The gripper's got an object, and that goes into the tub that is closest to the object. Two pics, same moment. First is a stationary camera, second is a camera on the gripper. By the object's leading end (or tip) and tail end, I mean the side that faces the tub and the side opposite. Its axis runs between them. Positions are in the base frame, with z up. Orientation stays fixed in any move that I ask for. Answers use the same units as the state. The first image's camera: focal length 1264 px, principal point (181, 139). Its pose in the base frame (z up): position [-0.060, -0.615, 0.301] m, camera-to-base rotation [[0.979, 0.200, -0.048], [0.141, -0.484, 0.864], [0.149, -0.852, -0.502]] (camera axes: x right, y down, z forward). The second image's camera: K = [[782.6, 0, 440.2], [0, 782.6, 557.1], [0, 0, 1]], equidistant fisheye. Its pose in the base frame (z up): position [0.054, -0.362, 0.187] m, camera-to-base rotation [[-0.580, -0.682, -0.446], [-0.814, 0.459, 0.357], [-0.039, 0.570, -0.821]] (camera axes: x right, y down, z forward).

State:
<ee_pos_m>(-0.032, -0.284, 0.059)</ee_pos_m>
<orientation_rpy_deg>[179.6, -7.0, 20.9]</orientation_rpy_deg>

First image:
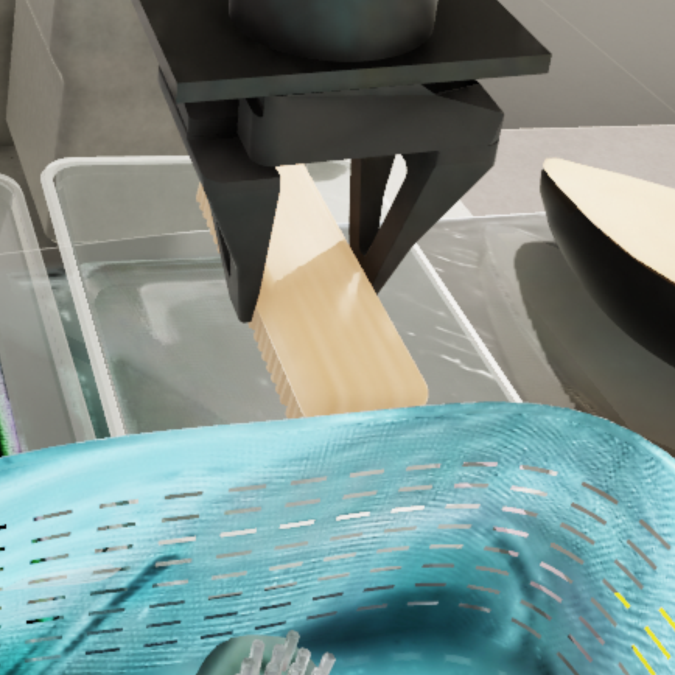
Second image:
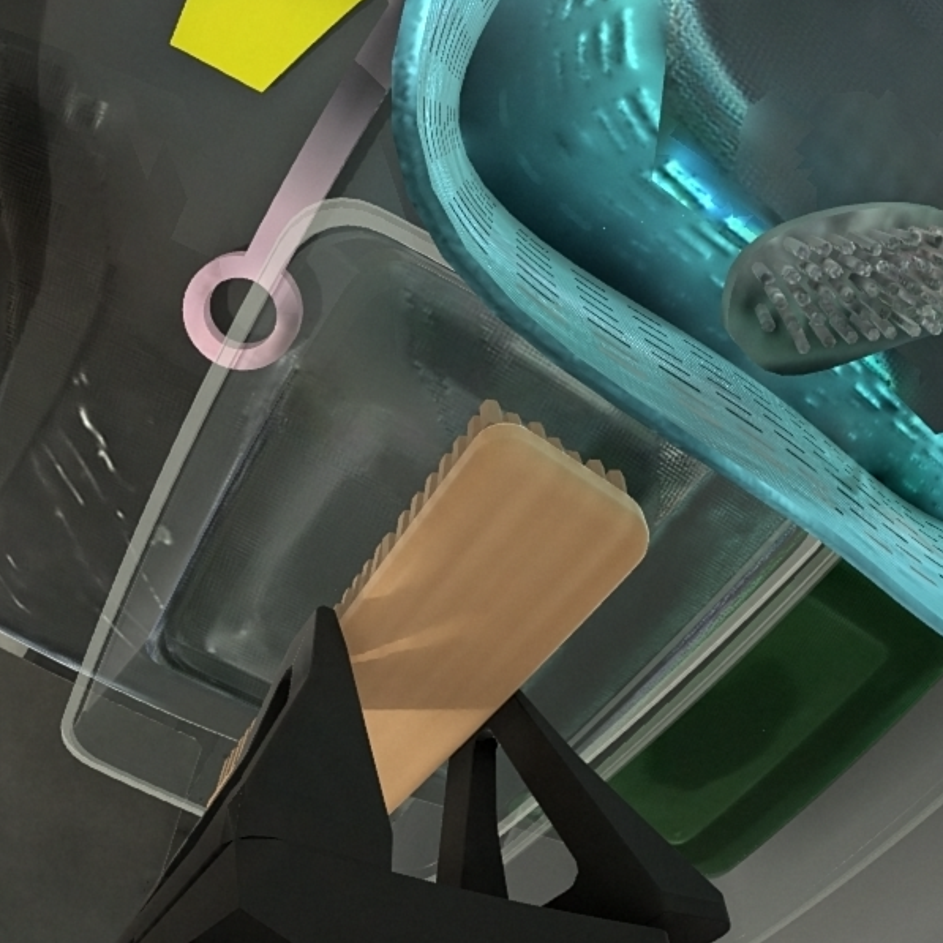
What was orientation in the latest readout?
[179.6, -7.0, 20.9]

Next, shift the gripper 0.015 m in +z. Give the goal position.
(-0.032, -0.284, 0.074)

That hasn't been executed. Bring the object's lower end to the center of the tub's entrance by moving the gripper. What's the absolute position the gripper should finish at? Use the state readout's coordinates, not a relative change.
(-0.036, -0.278, 0.056)
